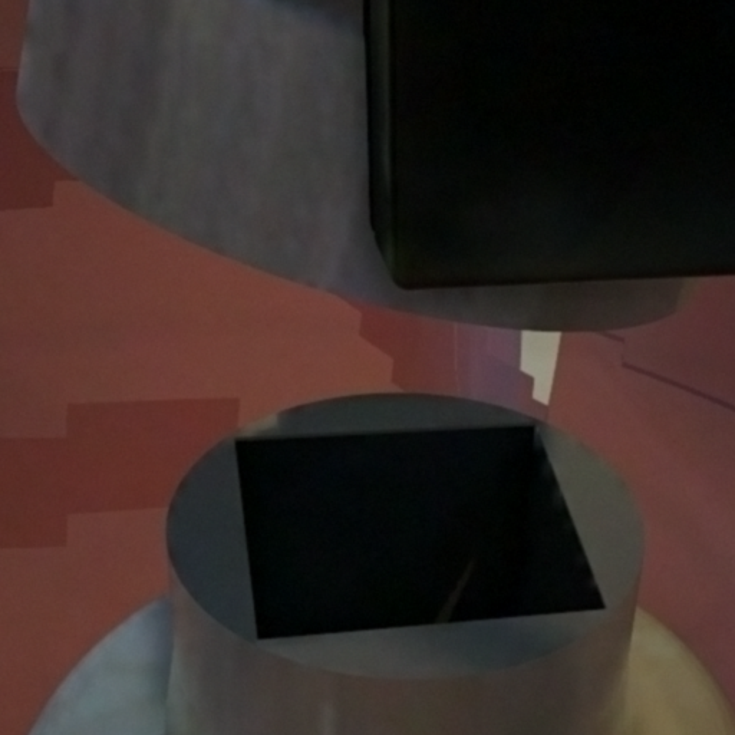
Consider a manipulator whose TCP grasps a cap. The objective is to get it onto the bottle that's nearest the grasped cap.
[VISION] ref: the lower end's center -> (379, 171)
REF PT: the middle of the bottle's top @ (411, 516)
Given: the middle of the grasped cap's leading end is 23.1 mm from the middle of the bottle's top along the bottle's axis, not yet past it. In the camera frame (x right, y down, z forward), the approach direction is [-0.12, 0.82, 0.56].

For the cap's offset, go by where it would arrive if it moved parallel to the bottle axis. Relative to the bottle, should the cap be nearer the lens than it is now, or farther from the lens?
Nearer

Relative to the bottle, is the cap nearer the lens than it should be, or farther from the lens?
Farther

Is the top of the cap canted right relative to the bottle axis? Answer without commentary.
yes

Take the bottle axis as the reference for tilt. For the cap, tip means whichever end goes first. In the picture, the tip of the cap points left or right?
left

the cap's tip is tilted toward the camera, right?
yes

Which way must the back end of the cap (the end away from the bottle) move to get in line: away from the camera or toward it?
Toward it
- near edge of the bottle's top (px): (409, 676)
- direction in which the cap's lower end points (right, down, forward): [-0.32, 0.84, 0.43]
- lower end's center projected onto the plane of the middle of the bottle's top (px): (373, 498)
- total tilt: 13.8°
